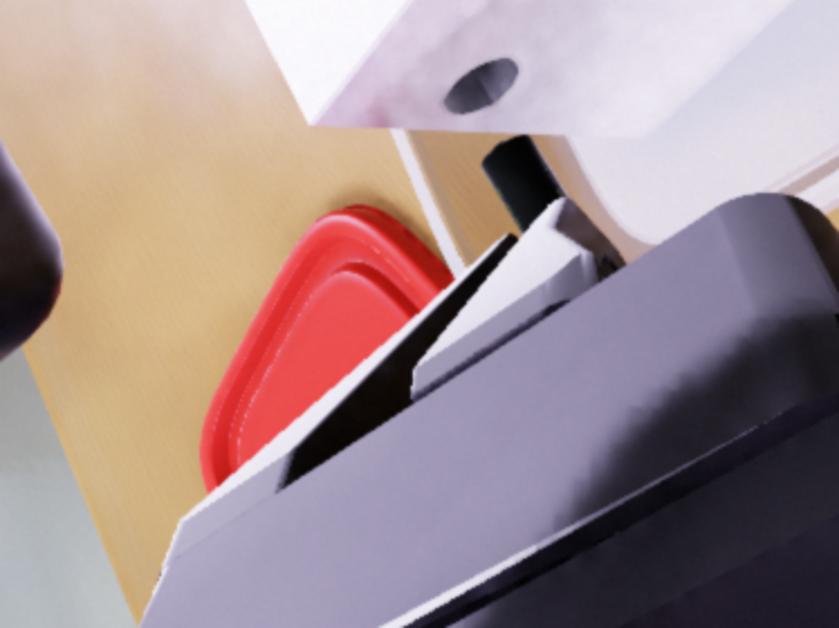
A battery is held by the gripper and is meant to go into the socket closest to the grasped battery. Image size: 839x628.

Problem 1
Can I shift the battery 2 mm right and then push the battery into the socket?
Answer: No. Swing the battery's rear end 8° towards the camera, pivoting on its leading end. Then make that move, and slide it straight in.

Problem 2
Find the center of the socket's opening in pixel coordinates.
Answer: x=481, y=87

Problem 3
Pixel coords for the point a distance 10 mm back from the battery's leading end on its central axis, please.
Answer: x=530, y=191

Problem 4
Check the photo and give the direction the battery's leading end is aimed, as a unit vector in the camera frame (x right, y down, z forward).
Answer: [-0.50, -0.80, 0.32]

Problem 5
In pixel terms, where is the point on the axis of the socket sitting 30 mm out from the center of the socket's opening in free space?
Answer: x=566, y=221

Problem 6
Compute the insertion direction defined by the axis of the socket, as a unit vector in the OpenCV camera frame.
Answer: [-0.48, -0.76, 0.45]

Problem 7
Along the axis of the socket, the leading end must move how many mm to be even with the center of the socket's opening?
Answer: 11 mm

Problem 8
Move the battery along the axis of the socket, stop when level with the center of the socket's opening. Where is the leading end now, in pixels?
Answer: x=470, y=95
